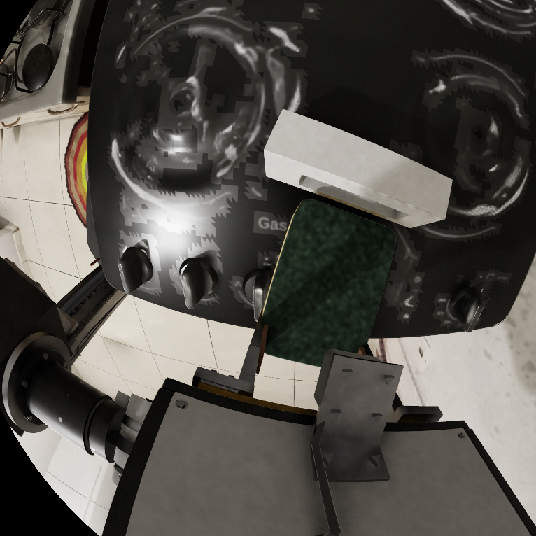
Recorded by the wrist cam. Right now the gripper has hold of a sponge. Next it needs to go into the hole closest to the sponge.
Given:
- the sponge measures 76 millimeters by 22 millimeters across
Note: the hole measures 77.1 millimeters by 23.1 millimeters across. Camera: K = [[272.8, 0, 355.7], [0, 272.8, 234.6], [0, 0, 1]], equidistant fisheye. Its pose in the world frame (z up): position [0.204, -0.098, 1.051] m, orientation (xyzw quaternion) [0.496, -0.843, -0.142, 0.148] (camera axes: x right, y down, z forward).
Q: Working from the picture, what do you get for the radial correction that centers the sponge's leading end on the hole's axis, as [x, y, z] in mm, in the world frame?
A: [7.0, -3.1, 11.9]
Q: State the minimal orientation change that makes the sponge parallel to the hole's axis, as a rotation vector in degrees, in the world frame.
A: [1, 0, 0]
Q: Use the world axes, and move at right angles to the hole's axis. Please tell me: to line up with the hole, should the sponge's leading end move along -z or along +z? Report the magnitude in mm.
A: Unclear from this view: probably between 9 mm +z and 19 mm +z. I'd look again from closer, or from another side.
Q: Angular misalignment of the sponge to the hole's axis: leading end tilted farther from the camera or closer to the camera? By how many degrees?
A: 0.5° closer
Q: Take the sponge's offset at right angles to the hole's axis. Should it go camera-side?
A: Yes.
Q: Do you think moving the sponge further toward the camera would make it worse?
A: No
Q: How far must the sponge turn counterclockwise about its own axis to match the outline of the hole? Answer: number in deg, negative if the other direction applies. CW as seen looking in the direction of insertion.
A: 1.4
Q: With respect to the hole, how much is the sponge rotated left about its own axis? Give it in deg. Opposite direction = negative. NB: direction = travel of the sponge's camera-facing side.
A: -1.4
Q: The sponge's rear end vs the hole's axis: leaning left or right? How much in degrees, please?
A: 0.4° left
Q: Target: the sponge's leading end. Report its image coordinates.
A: [349, 214]
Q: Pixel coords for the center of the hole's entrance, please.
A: [353, 199]
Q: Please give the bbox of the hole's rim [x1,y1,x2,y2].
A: [298, 174, 410, 220]
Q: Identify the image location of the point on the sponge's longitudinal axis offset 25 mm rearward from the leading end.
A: [339, 247]
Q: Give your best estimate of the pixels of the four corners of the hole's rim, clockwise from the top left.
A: [301, 174], [410, 215], [395, 220], [298, 184]
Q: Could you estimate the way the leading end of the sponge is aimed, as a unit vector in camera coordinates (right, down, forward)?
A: [0.28, -0.94, 0.17]
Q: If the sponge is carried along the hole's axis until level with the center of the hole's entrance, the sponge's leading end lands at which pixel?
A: [352, 204]
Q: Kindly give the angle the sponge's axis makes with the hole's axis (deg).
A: 0.7
